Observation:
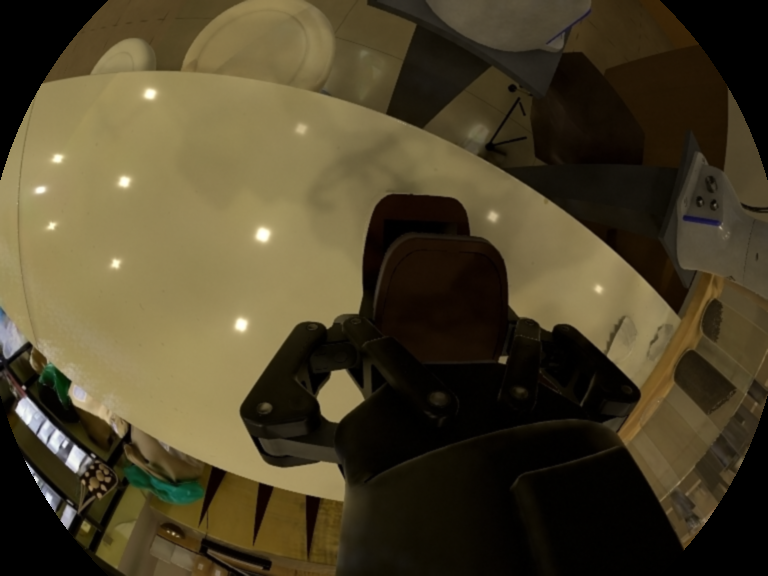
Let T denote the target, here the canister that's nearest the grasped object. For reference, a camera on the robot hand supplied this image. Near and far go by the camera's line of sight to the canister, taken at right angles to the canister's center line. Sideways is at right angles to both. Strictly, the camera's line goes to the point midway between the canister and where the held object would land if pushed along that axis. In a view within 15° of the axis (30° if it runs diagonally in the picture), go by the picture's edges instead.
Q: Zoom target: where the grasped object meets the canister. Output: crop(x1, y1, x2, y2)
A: crop(190, 140, 540, 490)
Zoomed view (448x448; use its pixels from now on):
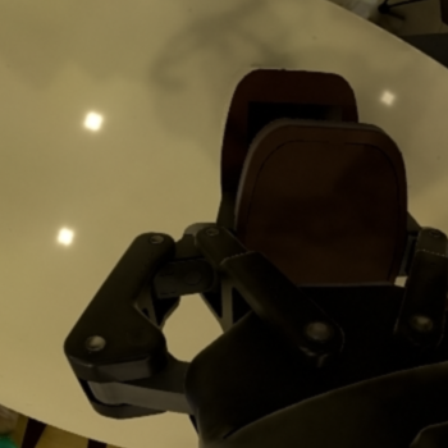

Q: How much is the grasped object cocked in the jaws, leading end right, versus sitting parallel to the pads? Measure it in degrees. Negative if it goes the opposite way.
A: 0

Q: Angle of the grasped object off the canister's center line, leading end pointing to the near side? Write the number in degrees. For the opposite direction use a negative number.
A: -8

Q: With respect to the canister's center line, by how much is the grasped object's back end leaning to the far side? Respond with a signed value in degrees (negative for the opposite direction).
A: -8

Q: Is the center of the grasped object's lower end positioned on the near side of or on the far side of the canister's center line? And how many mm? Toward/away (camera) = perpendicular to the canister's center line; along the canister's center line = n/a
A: 22 mm to the far side

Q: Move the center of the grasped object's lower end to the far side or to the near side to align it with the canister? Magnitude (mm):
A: 22 mm to the near side
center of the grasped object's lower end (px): (318, 239)
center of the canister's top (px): (291, 172)
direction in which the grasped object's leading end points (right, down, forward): [0.01, -0.25, 0.97]
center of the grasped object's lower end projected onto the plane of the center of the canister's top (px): (304, 214)
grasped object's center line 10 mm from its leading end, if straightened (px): (324, 251)
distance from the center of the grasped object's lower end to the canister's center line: 23 mm
